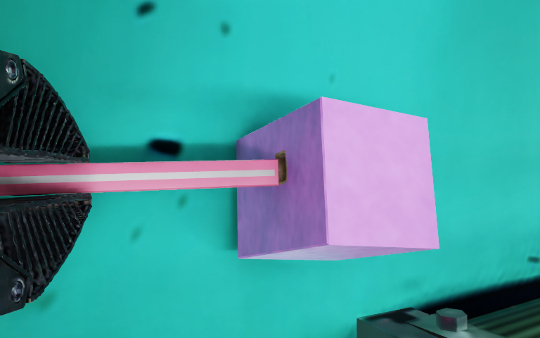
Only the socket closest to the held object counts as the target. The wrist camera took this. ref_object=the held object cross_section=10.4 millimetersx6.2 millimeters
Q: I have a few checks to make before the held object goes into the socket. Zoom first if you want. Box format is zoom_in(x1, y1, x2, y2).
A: zoom_in(170, 100, 310, 240)
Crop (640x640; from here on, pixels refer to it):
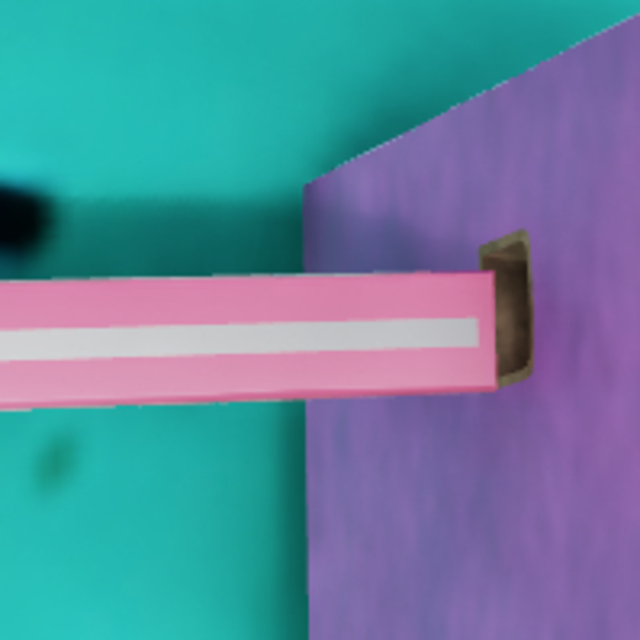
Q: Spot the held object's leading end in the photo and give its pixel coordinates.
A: (485, 331)
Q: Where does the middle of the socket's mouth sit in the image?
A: (506, 310)
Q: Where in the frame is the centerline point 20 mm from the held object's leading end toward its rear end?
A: (263, 338)
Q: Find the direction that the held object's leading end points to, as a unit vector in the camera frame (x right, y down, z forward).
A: [0.93, -0.03, 0.36]
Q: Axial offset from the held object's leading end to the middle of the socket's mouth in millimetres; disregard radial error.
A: 4.9 mm
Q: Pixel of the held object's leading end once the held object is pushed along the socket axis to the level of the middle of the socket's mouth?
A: (532, 336)
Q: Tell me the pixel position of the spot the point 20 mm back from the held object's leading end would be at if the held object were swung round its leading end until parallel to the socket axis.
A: (280, 308)
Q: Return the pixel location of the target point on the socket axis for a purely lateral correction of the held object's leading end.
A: (459, 304)
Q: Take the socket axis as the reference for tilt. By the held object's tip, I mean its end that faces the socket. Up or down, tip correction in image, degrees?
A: Down 7.6°
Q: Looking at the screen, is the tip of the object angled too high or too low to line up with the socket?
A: Too high
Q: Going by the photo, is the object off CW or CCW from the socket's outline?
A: It's off 11.4° CW.
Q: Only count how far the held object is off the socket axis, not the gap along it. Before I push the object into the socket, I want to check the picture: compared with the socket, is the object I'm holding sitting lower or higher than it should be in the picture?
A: lower
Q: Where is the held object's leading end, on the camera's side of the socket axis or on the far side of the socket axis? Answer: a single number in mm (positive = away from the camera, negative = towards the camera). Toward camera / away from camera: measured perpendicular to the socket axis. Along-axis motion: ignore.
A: -4.8
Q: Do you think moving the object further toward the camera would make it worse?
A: Yes
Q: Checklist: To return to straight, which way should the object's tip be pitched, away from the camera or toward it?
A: The tip should be pitched 10.0° away from the camera.
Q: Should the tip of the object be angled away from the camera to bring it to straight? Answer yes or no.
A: yes
